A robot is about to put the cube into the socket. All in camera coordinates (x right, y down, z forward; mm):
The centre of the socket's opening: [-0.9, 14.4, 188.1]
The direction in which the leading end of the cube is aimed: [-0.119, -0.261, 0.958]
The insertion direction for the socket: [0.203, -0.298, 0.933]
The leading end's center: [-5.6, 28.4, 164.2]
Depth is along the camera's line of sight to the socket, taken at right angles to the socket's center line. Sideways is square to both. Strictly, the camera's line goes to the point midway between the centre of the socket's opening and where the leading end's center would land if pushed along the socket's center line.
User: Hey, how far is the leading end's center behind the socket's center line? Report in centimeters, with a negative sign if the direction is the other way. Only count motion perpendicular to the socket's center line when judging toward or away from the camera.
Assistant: 0.51

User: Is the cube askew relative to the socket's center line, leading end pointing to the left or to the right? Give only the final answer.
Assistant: left

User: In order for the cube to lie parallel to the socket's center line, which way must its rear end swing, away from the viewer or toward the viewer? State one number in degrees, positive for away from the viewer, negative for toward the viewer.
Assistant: 11

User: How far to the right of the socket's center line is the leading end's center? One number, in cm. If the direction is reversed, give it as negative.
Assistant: 0.34
